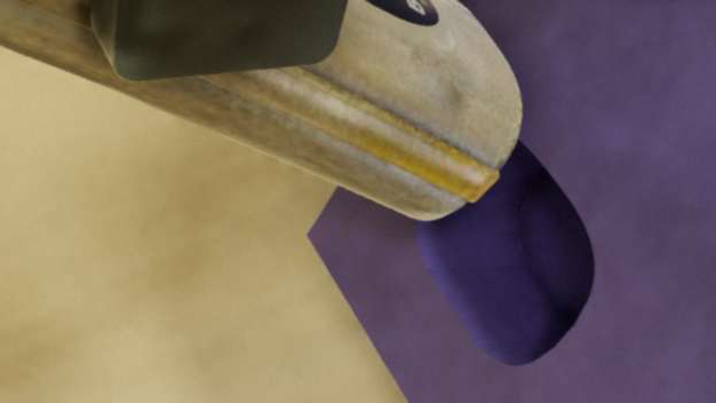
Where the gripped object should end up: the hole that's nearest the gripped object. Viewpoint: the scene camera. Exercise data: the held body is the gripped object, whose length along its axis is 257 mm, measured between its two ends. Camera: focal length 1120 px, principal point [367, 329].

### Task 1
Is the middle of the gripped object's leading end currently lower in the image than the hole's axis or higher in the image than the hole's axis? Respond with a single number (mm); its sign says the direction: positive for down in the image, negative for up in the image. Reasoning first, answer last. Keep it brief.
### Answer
Leading end at [434, 108], hole at [498, 245]
Gap along the axis ≈ 18.3 mm
Pushed straight in, it lands at [521, 116]
Its miss has a component of 130.2 px up in the image
Scale that way ≈ 6.6 px/mm
Offset = 130.2 / 6.6 = 19.7 mm
Answer: -19.7

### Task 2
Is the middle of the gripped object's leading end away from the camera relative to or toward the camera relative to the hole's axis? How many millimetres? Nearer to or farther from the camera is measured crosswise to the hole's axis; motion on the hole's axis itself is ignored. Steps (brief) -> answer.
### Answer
Leading end at [434, 108], hole at [498, 245]
Gap along the axis ≈ 18.3 mm
Pushed straight in, it lands at [521, 116]
Its miss has a component of 16.2 px toward the camera
Scale that way ≈ 4.92 px/mm
Offset = 16.2 / 4.92 = 3.3 mm
Answer: Toward, 3.3 mm

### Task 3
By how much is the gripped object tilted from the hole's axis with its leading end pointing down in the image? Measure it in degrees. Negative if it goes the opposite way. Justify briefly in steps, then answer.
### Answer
Leading end at [434, 108]
20 mm back along its center line: [338, 58]
If it were straight, that would be at [323, 97]
The difference has a component of 39.5 px up in the image
At about 8.0 px/mm, that's 39.5 / 8.0 = 4.9 mm
Its tail end leans asin(4.9 / 20) = 14° that way, so its leading end points down in the image
Answer: 14

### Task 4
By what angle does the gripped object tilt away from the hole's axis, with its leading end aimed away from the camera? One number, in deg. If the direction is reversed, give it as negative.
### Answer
6

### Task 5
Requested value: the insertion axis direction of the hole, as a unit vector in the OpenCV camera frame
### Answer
[0.75, -0.06, 0.66]

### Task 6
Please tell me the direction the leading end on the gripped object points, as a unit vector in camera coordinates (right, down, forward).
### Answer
[0.65, 0.17, 0.74]

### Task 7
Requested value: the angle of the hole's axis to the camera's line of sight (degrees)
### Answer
42 degrees
